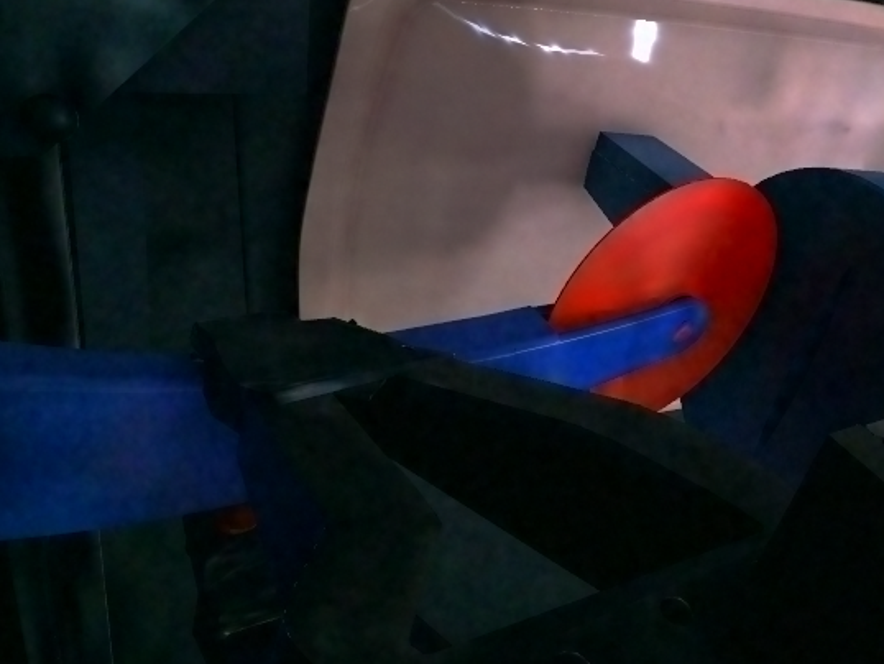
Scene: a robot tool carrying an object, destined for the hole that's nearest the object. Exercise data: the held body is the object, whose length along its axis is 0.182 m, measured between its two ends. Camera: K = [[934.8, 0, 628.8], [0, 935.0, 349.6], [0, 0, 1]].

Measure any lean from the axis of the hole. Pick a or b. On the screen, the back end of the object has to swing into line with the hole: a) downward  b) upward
b
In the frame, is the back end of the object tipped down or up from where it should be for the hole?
down
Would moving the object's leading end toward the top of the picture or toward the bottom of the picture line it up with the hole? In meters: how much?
0.0168 m down
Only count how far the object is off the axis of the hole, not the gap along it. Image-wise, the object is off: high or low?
High
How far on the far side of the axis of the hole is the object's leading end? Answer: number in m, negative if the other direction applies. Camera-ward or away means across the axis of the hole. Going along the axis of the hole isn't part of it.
0.0063
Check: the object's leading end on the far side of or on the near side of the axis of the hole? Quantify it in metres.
0.0063 m to the far side
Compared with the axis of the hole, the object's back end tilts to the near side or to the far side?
Near side
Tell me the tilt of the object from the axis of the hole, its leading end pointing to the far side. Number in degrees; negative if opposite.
6
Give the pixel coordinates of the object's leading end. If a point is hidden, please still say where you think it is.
(761, 296)
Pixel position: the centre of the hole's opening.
(798, 371)
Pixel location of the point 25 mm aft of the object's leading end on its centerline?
(680, 309)
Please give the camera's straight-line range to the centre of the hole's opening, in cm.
20.5 cm
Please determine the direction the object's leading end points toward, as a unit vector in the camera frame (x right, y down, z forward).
[0.75, -0.14, 0.65]
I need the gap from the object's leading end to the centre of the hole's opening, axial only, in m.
0.0032
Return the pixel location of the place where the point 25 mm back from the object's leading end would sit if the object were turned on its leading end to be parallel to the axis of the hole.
(671, 300)
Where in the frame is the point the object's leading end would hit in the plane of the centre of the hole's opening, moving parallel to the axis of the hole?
(772, 296)
